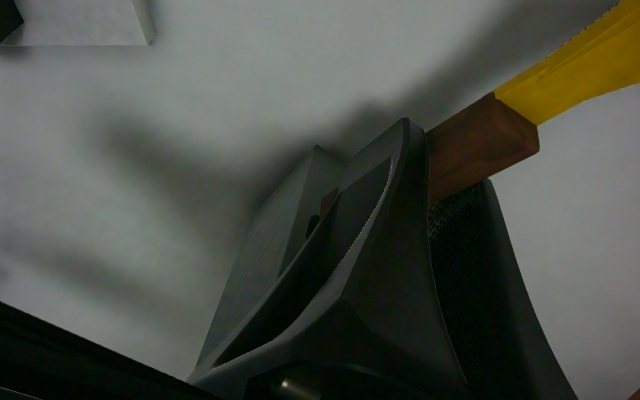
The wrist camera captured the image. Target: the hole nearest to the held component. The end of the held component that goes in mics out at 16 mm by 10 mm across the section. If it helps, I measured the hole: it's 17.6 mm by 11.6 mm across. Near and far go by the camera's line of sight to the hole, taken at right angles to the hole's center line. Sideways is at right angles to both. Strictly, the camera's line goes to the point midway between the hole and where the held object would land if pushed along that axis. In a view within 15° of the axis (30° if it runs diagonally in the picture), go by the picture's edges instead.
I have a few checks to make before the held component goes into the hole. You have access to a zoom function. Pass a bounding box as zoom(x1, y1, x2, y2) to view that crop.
zoom(250, 90, 490, 330)
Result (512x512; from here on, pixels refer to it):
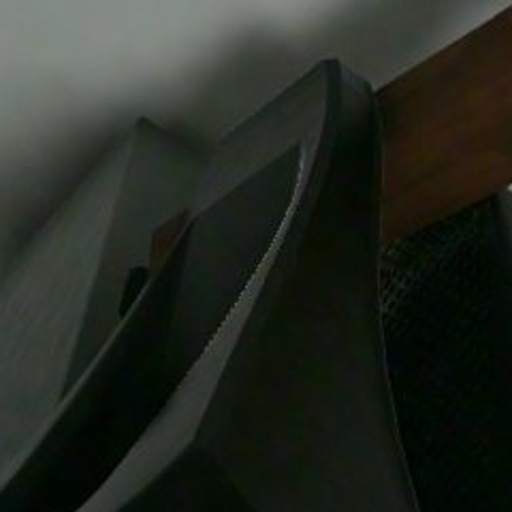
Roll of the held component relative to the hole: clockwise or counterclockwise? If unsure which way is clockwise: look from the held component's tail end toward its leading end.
counterclockwise
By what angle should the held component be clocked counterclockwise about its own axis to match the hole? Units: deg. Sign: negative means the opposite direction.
-12
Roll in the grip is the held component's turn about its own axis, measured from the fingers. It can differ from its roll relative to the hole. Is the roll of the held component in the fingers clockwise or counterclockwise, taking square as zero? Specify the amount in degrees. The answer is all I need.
counterclockwise, 10 deg
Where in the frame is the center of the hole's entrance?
(176, 319)
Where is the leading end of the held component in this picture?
(189, 277)
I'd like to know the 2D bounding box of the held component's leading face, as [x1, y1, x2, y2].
[141, 231, 235, 323]
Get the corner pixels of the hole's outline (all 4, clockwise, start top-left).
(132, 260), (232, 317), (221, 380), (115, 321)
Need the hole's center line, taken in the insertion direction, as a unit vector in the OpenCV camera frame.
[-0.53, 0.52, 0.67]
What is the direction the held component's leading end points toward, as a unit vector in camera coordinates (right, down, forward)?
[-0.59, 0.37, 0.71]
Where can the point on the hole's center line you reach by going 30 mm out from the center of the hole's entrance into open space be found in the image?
(307, 205)
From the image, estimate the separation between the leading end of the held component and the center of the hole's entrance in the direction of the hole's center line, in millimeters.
7 mm
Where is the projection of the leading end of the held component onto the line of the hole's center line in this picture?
(202, 296)
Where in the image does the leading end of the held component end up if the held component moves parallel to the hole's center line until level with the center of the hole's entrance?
(163, 301)
